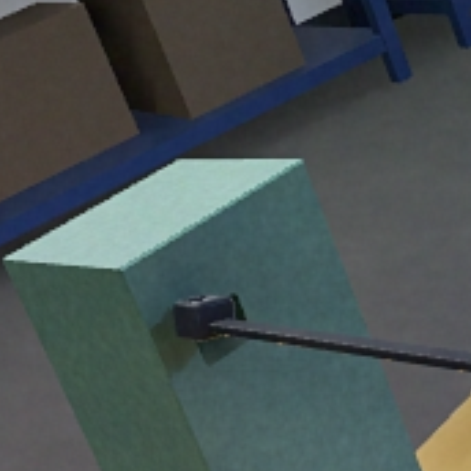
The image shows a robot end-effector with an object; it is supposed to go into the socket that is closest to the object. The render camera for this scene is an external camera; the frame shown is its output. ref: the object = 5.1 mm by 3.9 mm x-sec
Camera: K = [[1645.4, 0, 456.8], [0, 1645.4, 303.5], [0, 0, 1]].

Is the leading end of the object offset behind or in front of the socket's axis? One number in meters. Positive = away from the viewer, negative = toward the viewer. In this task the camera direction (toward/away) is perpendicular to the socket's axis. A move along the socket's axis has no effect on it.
-0.005

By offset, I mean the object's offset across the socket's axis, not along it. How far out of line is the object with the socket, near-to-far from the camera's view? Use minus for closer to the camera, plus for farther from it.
-5 mm

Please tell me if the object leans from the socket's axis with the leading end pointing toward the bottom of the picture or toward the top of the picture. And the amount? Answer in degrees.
Up, 1°

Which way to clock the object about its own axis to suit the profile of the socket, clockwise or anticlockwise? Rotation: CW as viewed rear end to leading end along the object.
Anticlockwise

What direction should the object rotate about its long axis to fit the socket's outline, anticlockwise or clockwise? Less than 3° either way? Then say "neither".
Anticlockwise

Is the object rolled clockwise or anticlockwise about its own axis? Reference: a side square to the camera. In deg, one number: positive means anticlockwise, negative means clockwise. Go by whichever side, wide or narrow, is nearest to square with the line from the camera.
19

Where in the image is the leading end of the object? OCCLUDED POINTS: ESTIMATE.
(191, 315)

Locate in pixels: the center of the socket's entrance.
(221, 329)

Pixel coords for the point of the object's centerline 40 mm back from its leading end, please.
(433, 349)

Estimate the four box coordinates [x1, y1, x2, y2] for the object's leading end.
[168, 293, 212, 337]

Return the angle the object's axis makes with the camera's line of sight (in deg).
33°

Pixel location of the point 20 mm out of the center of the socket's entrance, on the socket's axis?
(334, 343)

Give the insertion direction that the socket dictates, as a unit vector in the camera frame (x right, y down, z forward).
[-0.68, -0.06, 0.73]

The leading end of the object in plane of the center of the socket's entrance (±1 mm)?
Yes

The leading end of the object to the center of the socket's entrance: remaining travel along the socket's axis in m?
0.000 m

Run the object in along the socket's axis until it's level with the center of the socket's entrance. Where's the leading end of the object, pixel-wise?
(188, 315)
